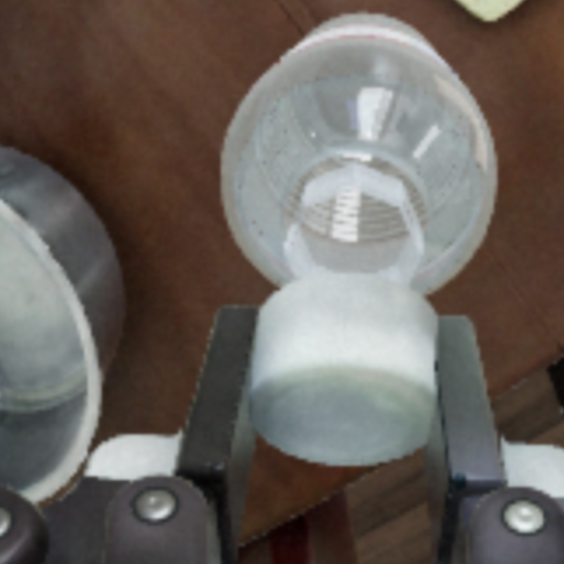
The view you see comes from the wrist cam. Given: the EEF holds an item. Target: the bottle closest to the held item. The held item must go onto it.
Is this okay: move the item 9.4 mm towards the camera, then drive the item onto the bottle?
Not yet. Swing the item's tail end 25° towards the camera, pivoting on its leading end. Then make that move, and push it straight on.
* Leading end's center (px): [348, 334]
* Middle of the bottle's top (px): [352, 249]
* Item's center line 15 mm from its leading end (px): [345, 411]
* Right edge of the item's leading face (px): [440, 338]
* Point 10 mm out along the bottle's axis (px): [351, 270]
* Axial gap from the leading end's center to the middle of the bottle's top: 14.2 mm
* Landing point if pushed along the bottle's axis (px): [350, 299]
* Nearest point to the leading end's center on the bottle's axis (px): [350, 280]
